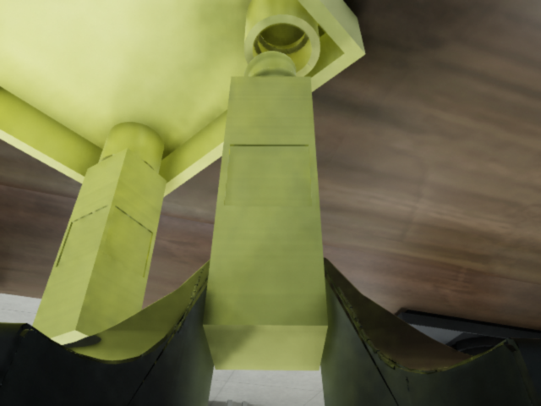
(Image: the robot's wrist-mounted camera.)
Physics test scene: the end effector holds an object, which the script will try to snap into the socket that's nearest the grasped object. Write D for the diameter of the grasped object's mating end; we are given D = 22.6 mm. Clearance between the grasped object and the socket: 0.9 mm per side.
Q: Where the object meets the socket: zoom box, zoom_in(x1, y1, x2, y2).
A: zoom_in(140, 0, 380, 240)
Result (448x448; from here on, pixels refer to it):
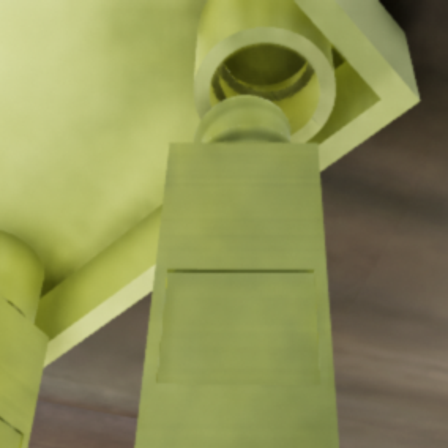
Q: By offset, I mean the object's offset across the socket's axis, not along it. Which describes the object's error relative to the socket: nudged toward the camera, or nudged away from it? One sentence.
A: It's nudged away from the camera.
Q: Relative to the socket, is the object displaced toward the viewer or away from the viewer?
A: Away from the viewer
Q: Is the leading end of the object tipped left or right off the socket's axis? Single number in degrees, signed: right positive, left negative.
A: 1
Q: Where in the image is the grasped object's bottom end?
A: [246, 131]
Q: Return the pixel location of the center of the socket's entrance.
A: [264, 94]
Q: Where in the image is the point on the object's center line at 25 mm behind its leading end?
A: [244, 200]
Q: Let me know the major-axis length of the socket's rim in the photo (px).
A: 111
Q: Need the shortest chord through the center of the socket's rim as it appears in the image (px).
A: 98
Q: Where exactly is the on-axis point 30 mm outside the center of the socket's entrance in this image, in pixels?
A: [266, 177]
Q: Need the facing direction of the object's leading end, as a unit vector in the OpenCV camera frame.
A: [0.01, -0.77, 0.64]
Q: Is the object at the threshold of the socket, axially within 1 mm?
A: yes
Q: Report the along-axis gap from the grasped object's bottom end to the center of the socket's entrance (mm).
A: 1
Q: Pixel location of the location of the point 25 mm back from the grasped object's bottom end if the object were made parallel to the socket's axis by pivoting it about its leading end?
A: [246, 200]
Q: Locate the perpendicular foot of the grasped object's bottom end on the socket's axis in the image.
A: [264, 96]
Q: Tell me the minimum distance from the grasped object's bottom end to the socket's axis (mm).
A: 10
